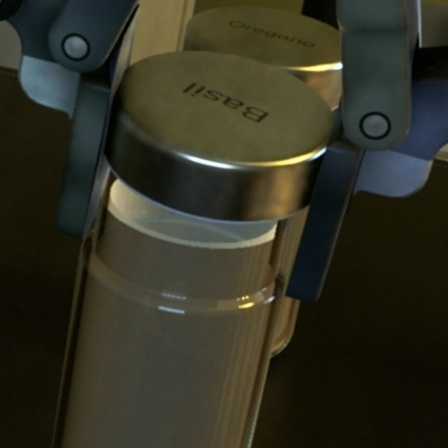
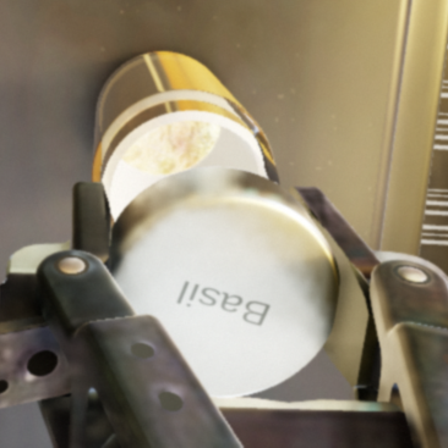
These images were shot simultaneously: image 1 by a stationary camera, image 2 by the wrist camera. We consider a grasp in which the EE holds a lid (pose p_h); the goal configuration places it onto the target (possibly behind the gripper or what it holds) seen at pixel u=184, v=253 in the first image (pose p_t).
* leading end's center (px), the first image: [211, 162]
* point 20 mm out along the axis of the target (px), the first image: [200, 168]
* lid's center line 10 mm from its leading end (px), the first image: [221, 119]
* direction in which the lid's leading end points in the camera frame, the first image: [-0.10, 0.81, 0.58]
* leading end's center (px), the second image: [209, 265]
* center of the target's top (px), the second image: [183, 181]
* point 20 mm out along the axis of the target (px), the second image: [193, 210]
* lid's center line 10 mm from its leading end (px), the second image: [219, 292]
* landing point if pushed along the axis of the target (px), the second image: [194, 219]
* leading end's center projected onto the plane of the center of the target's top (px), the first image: [190, 276]
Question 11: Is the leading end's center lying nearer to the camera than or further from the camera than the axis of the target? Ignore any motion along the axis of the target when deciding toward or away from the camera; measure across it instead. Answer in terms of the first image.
nearer
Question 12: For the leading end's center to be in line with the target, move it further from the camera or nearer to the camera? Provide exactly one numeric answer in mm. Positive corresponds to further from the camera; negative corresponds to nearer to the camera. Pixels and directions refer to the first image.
9.8
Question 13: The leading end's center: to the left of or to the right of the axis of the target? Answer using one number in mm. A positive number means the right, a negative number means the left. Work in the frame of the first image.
2.1
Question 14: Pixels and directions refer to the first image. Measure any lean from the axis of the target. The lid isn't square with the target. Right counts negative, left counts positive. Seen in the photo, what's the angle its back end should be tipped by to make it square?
2°
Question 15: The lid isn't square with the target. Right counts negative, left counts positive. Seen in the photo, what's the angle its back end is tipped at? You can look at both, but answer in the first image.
-2°
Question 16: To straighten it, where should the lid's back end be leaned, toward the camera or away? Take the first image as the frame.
It should be leaned away from the camera.
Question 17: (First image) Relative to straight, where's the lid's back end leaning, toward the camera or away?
It's leaning toward the camera.
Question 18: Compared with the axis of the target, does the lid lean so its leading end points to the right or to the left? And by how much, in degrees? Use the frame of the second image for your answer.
0 degrees
